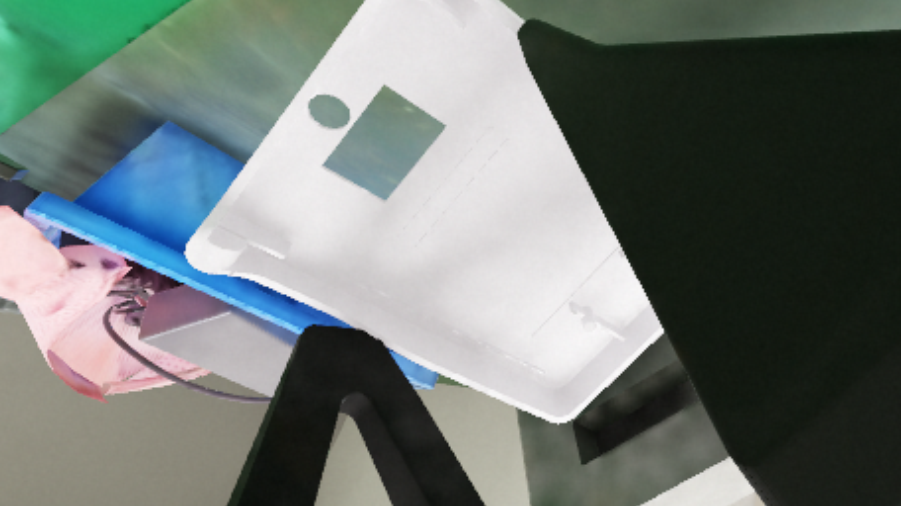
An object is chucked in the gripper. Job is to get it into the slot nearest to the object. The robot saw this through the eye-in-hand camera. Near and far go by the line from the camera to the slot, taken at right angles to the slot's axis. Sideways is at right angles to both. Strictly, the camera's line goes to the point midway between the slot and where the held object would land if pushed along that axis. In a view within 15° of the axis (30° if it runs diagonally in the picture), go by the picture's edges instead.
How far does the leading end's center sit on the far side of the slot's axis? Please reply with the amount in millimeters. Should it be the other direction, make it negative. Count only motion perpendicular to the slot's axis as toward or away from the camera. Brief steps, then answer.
Leading end at (655, 321), slot at (691, 377)
Gap along the axis ≈ 19.8 mm
Pushed straight in, it lands at (689, 353)
Its miss has a component of 16.1 px away from the camera
Scale that way ≈ 3.61 px/mm
Offset = 16.1 / 3.61 = 4.5 mm
=> 4.5
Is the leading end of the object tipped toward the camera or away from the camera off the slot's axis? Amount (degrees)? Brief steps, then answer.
If it were straight, the object would be seen about 36° from end-on
It's seen about 51° from end-on
Its rear end leans 51 - 36 = 15° away from the camera, so its leading end points toward the camera
=> toward, 15 degrees
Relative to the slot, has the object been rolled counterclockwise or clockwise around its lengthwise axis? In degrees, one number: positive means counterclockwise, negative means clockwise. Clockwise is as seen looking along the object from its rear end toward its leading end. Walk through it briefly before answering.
Across its leading end, its midline runs from (563, 410) to (757, 222)
Matched to the slot, that would run from (562, 400) to (762, 229)
So it's rolled about 5° counterclockwise
=> 5
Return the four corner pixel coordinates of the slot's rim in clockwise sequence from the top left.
(571, 421), (802, 286), (830, 325), (581, 466)
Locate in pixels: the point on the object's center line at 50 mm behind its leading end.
(478, 214)
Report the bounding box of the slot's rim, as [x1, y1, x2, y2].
[571, 286, 830, 466]
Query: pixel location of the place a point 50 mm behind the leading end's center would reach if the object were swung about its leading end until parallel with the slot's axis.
(527, 204)
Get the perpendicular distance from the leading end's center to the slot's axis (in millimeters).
6.1 mm
